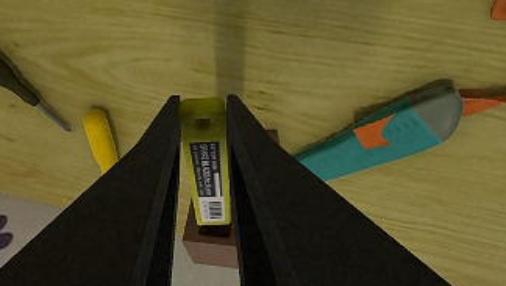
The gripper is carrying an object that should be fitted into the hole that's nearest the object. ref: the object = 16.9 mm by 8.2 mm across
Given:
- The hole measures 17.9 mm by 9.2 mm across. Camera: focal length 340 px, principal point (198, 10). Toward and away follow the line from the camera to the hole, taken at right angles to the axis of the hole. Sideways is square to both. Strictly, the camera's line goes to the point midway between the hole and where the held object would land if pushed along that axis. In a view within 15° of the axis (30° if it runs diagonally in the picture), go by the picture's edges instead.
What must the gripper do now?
Swing the object's rear end 5 degrees to the left and 14 degrees away from the viewer, pivoting on its leading end. Twist it 11 degrees clockwise, as seen from its rear end. Shift the object 2 mm to the left and 5 mm away from the viewer. Then slide it straight in.
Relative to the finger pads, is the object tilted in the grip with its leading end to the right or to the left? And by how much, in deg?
right, 4 degrees
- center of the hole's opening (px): (215, 227)
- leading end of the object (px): (213, 216)
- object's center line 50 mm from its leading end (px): (209, 175)
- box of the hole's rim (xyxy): [197, 217, 231, 238]
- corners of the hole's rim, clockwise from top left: (201, 217), (231, 220), (229, 238), (197, 235)
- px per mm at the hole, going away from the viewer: 1.8
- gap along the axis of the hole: 18 mm
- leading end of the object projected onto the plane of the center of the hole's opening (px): (220, 234)
